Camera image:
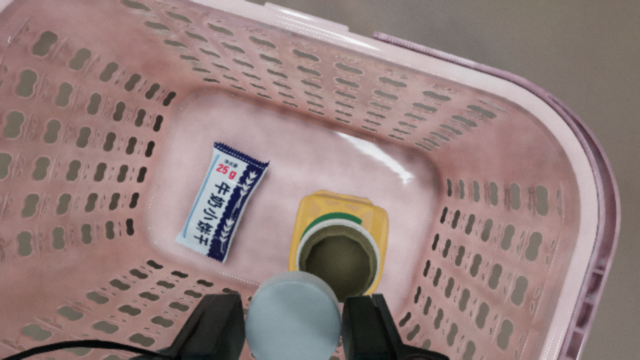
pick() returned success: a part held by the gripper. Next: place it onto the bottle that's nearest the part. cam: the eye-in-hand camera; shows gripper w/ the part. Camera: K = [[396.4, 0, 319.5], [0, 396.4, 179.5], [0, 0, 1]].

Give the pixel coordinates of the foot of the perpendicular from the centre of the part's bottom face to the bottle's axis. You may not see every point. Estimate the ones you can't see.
[337, 277]
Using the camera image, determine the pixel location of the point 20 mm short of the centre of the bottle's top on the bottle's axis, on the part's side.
[337, 278]
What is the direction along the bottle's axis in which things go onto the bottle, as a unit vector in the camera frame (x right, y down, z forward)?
[0.05, -0.01, 1.00]
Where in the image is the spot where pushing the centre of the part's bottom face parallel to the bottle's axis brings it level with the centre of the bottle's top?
[299, 303]
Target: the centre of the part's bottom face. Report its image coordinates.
[294, 316]
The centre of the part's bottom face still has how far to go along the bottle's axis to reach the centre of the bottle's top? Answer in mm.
Hard to tell when looking along the axis: probably 3 to 23 mm. A side view would settle it.
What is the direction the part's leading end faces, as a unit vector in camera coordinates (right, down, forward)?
[-0.02, 0.01, 1.00]
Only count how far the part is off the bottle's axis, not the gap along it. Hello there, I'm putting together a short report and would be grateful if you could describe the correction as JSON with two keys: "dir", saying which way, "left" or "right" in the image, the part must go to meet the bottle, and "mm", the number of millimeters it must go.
{"dir": "right", "mm": 14.1}
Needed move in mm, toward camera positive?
20.2 mm
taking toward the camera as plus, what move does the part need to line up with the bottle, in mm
+20.2 mm
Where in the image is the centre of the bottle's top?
[337, 267]
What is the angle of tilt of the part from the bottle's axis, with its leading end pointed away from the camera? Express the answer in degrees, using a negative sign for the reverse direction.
2
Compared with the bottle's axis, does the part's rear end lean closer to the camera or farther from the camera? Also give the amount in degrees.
Closer, 2°
